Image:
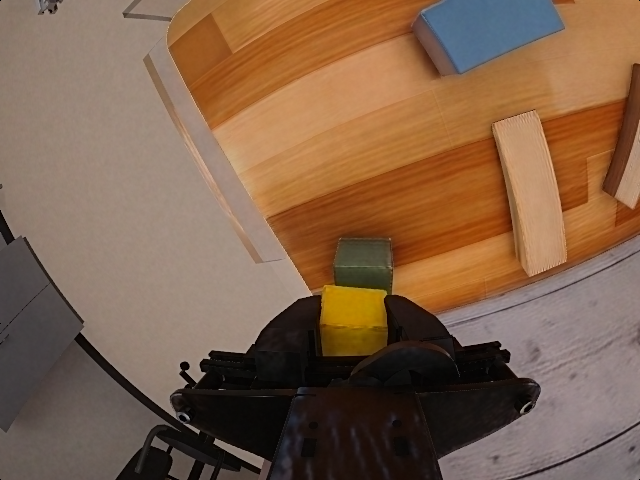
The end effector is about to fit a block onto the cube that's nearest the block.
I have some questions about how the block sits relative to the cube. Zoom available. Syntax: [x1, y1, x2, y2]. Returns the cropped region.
[290, 250, 440, 400]
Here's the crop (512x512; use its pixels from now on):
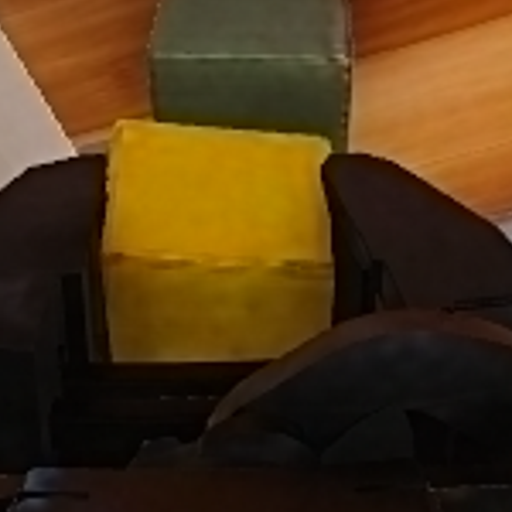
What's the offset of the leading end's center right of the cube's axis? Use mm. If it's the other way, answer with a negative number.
-4.7
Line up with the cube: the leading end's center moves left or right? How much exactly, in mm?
right, 4.7 mm
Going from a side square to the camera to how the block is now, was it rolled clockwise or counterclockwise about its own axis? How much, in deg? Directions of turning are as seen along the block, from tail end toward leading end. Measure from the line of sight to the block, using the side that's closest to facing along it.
clockwise, 8°
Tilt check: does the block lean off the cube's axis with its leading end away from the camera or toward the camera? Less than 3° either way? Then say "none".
away
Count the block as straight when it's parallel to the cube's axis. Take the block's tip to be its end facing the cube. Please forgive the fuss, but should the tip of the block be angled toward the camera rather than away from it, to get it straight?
Yes
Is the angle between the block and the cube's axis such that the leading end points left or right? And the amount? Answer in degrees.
left, 5°
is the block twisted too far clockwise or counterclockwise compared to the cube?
clockwise
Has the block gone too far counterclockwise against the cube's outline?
No
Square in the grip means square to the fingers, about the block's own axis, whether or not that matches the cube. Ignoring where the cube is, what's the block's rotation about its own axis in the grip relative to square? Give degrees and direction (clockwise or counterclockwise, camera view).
9° clockwise
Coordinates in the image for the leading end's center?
(210, 212)
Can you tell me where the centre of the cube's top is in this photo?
(250, 135)
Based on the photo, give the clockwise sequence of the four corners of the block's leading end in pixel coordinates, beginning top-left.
(114, 114), (330, 132), (294, 295), (100, 280)
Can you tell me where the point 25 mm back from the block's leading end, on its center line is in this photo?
(213, 335)
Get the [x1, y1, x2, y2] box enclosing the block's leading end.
[100, 114, 330, 295]
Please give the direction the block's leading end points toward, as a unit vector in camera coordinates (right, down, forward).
[0.08, -0.37, 0.93]
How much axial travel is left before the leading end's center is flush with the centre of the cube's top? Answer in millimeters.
16.0 mm
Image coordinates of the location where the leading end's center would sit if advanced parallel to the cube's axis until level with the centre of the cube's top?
(219, 137)
